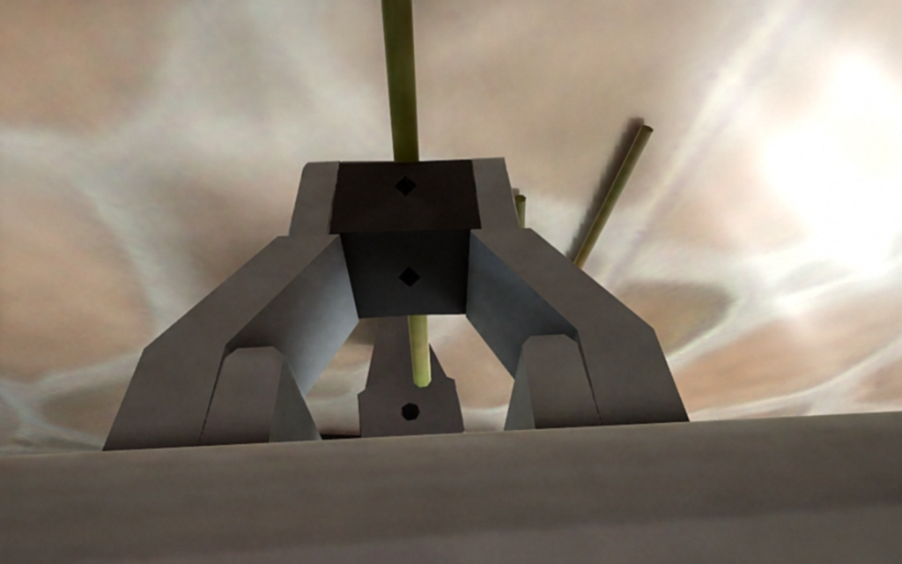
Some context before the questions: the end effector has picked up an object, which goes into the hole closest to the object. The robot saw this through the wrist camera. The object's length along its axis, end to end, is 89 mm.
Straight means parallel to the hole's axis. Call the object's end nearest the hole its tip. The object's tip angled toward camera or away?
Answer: toward

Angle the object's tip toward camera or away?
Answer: away

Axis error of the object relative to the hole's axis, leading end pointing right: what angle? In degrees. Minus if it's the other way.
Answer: +1

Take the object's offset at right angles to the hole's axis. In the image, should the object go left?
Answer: Yes

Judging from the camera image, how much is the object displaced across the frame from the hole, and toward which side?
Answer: 3 mm toward the right

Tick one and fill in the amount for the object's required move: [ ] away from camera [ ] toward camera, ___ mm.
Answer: Away from camera, 3 mm

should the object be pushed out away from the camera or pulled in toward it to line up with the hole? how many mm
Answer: pushed out away from the camera, 3 mm

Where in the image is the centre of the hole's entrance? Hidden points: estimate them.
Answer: (410, 411)

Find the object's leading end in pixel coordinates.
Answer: (422, 380)

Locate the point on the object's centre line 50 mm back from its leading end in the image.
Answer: (410, 199)

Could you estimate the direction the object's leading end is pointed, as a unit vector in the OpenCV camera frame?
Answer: [0.00, 0.71, 0.71]

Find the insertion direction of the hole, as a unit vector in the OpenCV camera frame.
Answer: [-0.02, 0.65, 0.76]

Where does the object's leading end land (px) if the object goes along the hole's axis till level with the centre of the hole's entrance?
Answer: (424, 420)

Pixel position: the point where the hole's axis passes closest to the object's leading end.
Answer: (406, 370)
